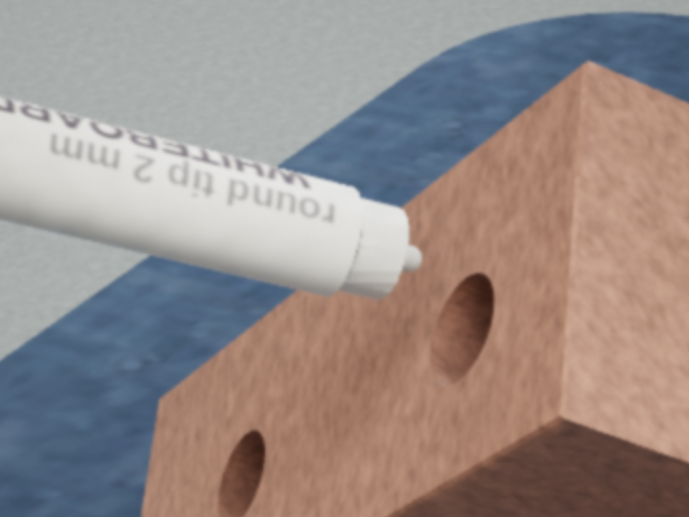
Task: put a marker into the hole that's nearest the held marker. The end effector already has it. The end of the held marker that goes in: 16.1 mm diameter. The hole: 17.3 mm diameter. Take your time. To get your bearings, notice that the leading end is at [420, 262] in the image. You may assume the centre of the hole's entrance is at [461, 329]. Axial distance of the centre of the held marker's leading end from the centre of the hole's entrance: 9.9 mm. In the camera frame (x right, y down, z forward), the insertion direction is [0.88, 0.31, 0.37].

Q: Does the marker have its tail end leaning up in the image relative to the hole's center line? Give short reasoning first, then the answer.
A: Leading end at [420, 262]
50 mm back along its center line: [91, 181]
If it were straight, that would be at [106, 144]
The difference has a component of 39.4 px down in the image
At about 7.34 px/mm, that's 39.4 / 7.34 = 5.4 mm
Its tail end leans asin(5.4 / 50) = 6° that way, so its leading end points up in the image
Answer: No
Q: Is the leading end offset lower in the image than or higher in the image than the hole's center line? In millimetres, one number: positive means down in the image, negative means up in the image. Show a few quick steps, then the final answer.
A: Leading end at [420, 262], hole at [461, 329]
Gap along the axis ≈ 9.9 mm
Pushed straight in, it lands at [478, 283]
Its miss has a component of 48.4 px up in the image
Scale that way ≈ 6.87 px/mm
Offset = 48.4 / 6.87 = 7.0 mm
Answer: -7.0
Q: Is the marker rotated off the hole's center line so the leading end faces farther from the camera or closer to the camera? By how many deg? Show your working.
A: If it were straight, the marker would be seen about 65° from end-on
It's seen about 68° from end-on
Its tail end leans 68 - 65 = 3° farther from the camera, so its leading end points closer to the camera
Answer: 3° closer
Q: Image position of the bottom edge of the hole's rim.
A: [441, 384]
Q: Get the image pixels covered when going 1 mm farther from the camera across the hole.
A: 3.0
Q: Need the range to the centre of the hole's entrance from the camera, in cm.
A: 33.0 cm
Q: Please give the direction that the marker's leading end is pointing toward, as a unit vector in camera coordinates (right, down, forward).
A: [0.92, 0.21, 0.33]
